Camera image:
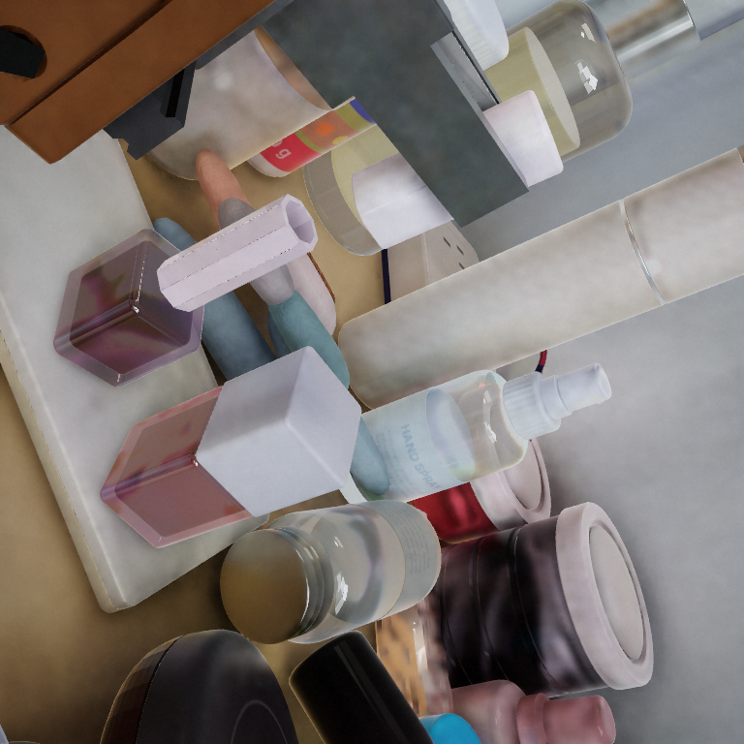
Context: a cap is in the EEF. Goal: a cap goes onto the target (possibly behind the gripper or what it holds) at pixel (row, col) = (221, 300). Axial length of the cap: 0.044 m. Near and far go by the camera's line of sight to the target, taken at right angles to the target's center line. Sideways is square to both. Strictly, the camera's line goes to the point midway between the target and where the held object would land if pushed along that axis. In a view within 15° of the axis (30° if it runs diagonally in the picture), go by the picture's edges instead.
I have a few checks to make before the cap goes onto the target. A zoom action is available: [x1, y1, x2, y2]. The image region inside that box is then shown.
[220, 20, 580, 380]
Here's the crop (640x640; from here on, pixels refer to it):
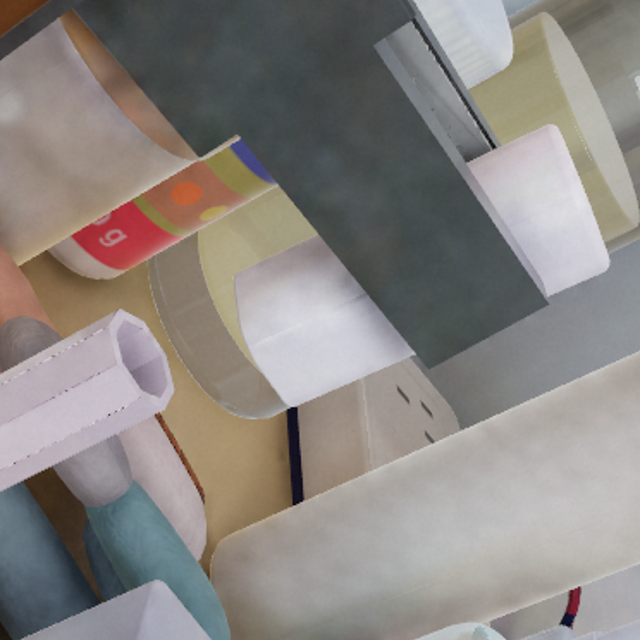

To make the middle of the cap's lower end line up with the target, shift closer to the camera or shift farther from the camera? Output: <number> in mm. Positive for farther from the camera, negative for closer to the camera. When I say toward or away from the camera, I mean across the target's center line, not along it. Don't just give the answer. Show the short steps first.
Leading end at [263, 341], target at [142, 358]
Gap along the axis ≈ 16.3 mm
Pushed straight on, it lands at [162, 392]
Its miss has a component of 2.3 px farther from the camera
Scale that way ≈ 3.27 px/mm
Offset = 2.3 / 3.27 = 0.7 mm
Final answer: -0.7

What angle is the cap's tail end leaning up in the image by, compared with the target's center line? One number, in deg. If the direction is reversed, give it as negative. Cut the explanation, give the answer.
-3

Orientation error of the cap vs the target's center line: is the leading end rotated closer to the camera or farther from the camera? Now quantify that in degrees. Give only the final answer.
7° closer

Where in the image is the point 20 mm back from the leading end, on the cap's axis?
[405, 276]

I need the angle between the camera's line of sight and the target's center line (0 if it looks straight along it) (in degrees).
64

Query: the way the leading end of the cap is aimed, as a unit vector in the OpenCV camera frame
[-0.89, 0.34, 0.31]

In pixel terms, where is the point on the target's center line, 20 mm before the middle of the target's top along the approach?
[267, 292]

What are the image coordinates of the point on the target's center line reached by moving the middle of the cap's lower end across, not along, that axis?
[243, 305]

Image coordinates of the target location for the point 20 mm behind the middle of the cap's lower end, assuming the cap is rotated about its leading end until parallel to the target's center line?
[398, 272]
